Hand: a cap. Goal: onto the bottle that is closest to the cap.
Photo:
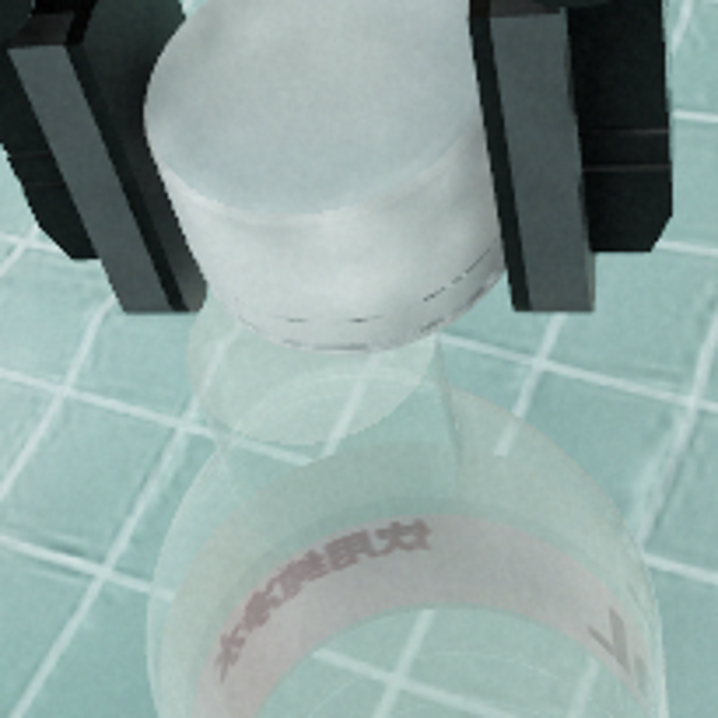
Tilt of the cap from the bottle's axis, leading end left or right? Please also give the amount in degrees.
Right, 2 deg
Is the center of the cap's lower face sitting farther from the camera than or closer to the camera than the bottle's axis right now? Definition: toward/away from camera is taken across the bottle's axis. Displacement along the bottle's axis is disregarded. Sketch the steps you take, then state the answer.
Leading end at [357, 219], bottle at [309, 339]
Gap along the axis ≈ 18.2 mm
Pushed straight on, it lands at [386, 337]
Its miss has a component of 17.3 px closer to the camera
Scale that way ≈ 7.62 px/mm
Offset = 17.3 / 7.62 = 2.3 mm
=> Closer
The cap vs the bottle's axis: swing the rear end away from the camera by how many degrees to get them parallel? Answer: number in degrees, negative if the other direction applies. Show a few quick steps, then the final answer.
If it were straight, the cap would be seen about 43° from end-on
It's seen about 39° from end-on
Its rear end leans 43 - 39 = 4° closer to the camera, so its leading end points farther from the camera
=> +4
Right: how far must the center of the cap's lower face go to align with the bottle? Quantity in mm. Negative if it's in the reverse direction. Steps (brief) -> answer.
Leading end at [357, 219], bottle at [309, 339]
Gap along the axis ≈ 18.2 mm
Pushed straight on, it lands at [386, 337]
Its miss has a component of 75.2 px right
Scale that way ≈ 9.81 px/mm
Offset = 75.2 / 9.81 = 7.7 mm
=> -7.7
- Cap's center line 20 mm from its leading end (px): [315, 80]
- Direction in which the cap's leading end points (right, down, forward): [0.30, 0.62, 0.73]
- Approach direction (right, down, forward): [0.27, 0.67, 0.69]
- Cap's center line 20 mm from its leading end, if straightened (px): [320, 67]
